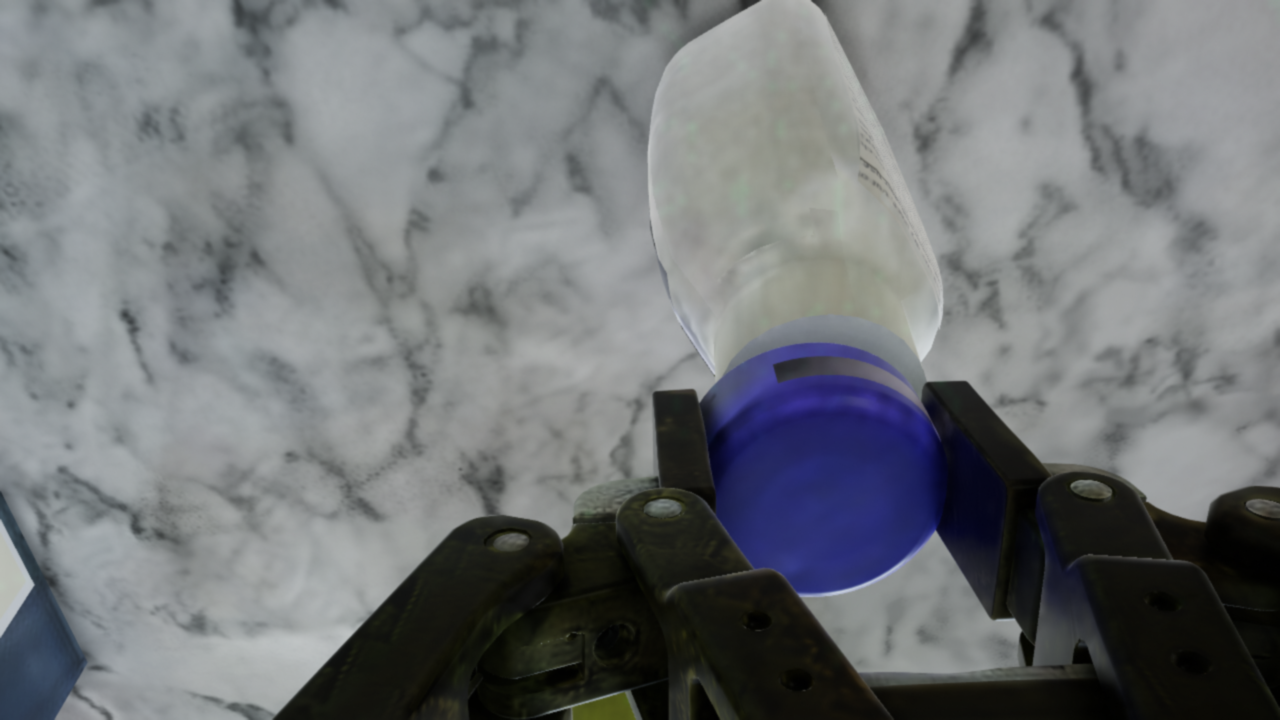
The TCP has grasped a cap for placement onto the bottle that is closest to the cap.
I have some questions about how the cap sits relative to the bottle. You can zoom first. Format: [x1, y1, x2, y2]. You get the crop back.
[600, 210, 1080, 690]
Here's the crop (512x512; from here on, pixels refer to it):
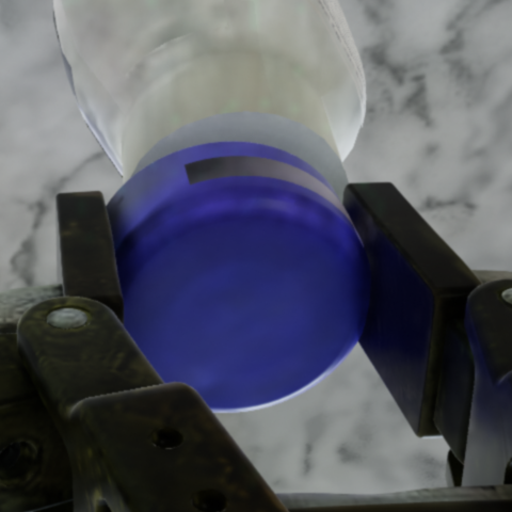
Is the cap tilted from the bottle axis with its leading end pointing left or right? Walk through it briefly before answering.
Leading end at [217, 249]
10 mm back along its center line: [229, 286]
If it were straight, that would be at [224, 292]
The difference has a component of 5.9 px right
At about 6.79 px/mm, that's 5.9 / 6.79 = 0.9 mm
Its back end leans asin(0.9 / 10) = 5° that way, so its leading end points left
So: Left
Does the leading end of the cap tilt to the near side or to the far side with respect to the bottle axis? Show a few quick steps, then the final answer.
Leading end at [217, 249]
10 mm back along its center line: [229, 286]
If it were straight, that would be at [224, 292]
The difference has a component of 4.7 px to the near side
At about 5.05 px/mm, that's 4.7 / 5.05 = 0.9 mm
Its back end leans asin(0.9 / 10) = 5° that way, so its leading end points to the far side
So: Far side
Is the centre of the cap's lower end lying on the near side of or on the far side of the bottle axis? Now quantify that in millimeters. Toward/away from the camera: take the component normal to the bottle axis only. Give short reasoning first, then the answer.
Leading end at [217, 249], bottle at [236, 204]
Gap along the axis ≈ 10.3 mm
Pushed straight on, it lands at [211, 209]
Its miss has a component of 1.8 px to the far side
Scale that way ≈ 4.84 px/mm
Offset = 1.8 / 4.84 = 0.4 mm
So: Far side, 0.4 mm
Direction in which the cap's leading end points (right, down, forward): [-0.03, -0.47, 0.88]
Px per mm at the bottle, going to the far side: 4.8
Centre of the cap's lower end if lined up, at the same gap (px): [243, 244]
